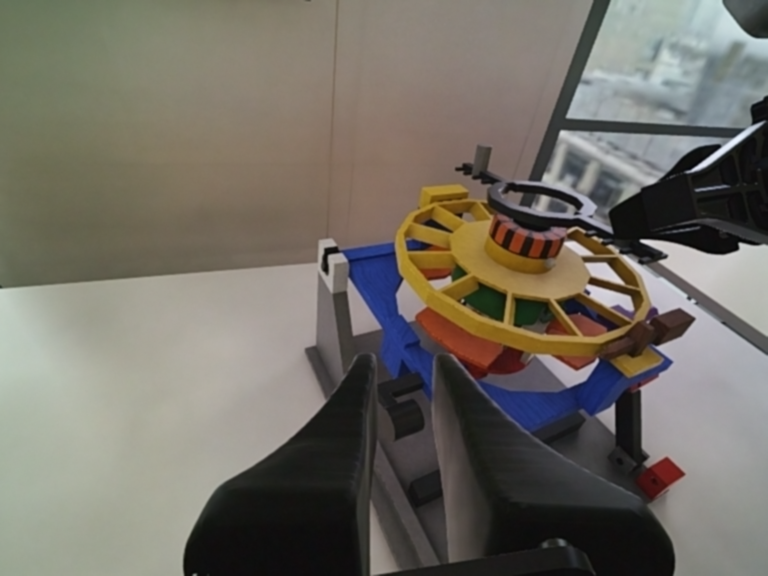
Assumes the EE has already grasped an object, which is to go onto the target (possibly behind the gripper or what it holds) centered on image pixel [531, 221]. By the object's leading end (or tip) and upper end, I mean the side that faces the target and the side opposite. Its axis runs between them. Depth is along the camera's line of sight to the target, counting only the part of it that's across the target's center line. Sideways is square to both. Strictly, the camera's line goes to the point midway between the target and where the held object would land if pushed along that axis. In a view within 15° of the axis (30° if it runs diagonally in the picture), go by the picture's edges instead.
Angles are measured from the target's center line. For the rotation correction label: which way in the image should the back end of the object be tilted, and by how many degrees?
Right, 4.9°
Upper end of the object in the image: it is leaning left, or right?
left
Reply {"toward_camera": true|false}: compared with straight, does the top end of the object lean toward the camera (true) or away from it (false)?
{"toward_camera": false}
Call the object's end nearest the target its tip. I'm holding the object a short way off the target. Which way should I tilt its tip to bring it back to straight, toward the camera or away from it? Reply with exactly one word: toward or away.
away
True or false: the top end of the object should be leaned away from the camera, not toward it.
False
